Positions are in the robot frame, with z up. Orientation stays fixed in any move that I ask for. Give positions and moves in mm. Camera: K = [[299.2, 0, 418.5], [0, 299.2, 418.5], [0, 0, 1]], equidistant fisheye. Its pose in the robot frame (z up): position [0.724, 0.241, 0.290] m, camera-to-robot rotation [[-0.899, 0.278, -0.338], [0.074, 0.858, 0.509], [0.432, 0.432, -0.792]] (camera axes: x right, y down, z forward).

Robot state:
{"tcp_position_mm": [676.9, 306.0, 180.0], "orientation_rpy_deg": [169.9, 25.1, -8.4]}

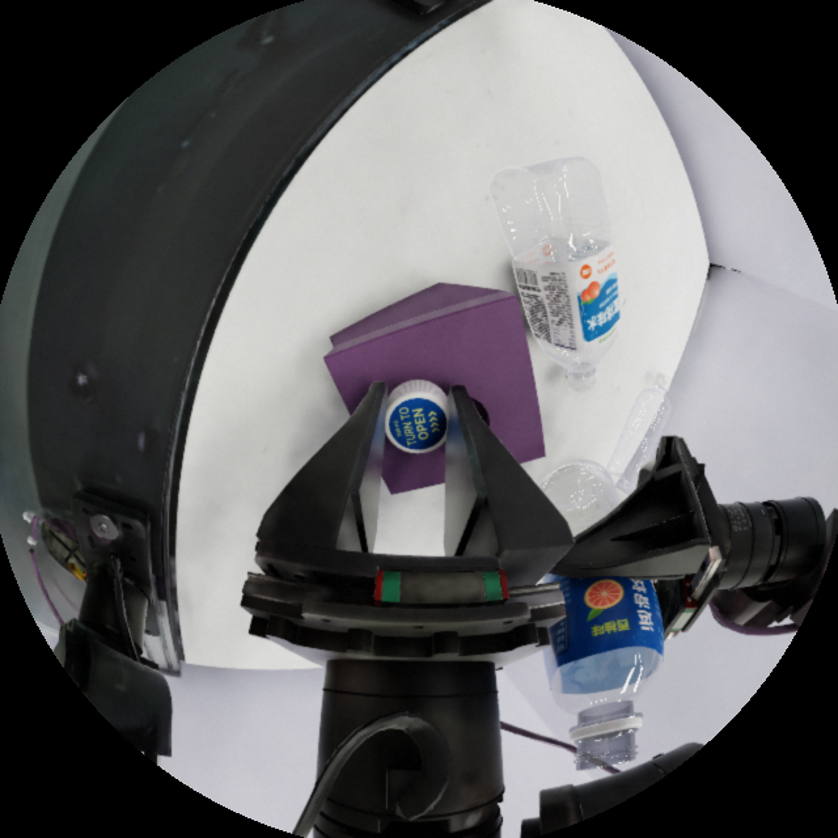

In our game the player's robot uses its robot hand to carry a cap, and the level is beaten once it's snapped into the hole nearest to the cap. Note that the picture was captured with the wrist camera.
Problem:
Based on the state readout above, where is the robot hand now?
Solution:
[676.9, 306.0, 180.0]
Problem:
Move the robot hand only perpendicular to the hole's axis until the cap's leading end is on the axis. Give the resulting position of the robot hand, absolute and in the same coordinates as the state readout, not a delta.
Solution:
[661.3, 317.2, 188.8]
